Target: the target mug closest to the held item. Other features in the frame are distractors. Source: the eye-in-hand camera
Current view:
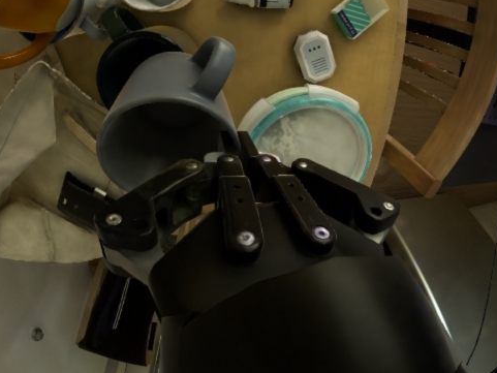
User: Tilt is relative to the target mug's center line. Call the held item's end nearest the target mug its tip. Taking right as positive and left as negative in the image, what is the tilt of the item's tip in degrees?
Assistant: -6°
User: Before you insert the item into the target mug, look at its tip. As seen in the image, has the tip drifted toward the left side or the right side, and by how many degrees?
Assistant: The left side, 6 degrees
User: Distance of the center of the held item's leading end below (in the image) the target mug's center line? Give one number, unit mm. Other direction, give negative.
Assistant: 4.6
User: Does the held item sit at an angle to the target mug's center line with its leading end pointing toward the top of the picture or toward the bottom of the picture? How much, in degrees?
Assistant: 13 degrees up
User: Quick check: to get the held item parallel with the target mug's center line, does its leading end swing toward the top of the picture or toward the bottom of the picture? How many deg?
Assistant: 13 degrees down
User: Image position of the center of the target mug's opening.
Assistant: (141, 82)
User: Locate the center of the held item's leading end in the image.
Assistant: (174, 91)
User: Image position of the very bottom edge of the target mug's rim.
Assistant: (145, 125)
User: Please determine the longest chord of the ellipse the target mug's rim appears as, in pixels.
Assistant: 91
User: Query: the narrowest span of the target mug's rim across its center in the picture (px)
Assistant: 86
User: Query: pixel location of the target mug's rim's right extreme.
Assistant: (188, 82)
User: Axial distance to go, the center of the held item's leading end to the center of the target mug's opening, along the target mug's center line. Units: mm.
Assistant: Unclear from this far: probably 0 to 19 mm. A closer look would help.
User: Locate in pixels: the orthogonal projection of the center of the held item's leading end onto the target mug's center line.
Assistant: (137, 86)
